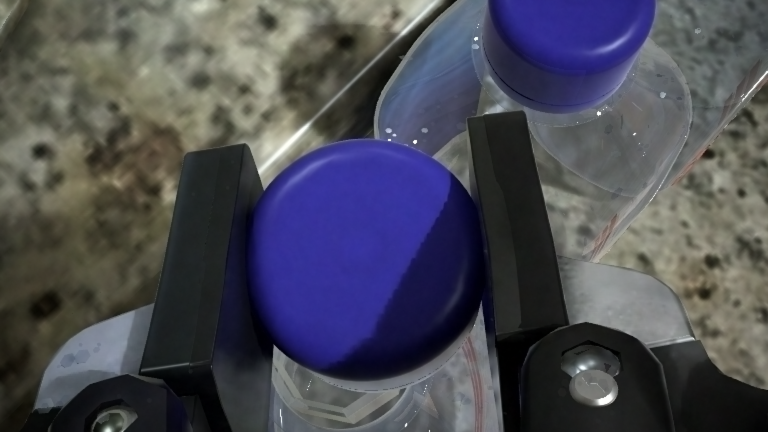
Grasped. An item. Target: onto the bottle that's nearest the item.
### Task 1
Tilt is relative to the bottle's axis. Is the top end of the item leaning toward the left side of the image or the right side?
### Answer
Left side
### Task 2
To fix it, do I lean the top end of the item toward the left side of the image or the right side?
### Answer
Right side
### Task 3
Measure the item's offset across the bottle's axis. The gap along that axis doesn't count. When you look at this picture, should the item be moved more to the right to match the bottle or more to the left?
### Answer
left
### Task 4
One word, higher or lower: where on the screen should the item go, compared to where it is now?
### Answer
lower
